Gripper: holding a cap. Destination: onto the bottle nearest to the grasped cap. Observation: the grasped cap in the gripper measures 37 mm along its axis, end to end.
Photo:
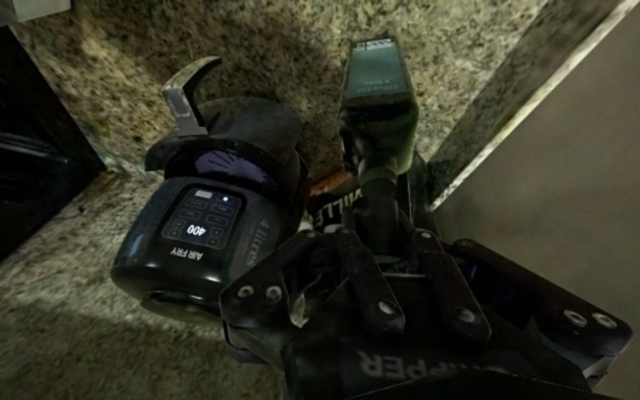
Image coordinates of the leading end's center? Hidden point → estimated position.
(373, 204)
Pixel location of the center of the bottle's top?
(378, 190)
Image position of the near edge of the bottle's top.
(378, 177)
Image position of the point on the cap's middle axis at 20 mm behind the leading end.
(374, 232)
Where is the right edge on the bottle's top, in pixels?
(397, 190)
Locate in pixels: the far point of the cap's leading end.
(374, 212)
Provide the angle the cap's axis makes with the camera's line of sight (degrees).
67
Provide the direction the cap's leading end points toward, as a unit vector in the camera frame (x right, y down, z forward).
[0.06, -0.91, 0.40]
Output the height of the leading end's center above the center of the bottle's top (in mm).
20.7
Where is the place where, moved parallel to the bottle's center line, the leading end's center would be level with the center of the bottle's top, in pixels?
(373, 183)
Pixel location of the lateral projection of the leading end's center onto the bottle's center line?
(379, 211)
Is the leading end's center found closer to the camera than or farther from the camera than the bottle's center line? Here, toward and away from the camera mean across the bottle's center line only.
Closer
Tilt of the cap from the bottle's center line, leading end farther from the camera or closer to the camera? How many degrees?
18° closer
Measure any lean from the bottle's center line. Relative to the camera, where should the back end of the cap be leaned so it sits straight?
Toward the camera
